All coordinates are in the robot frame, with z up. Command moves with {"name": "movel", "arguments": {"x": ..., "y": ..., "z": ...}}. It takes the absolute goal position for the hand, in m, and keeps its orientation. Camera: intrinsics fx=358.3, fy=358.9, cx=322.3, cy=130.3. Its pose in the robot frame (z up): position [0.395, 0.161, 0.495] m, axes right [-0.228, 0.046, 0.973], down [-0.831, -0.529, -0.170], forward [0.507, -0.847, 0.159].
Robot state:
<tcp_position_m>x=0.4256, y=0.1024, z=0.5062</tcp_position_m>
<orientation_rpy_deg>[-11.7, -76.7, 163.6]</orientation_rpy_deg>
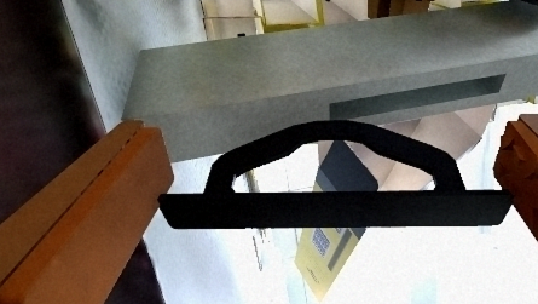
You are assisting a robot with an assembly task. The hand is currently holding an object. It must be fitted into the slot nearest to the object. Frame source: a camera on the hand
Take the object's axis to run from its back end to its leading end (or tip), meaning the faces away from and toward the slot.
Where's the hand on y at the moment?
0.1024
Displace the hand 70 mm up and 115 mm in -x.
{"name": "movel", "arguments": {"x": 0.3106, "y": 0.1024, "z": 0.5762}}
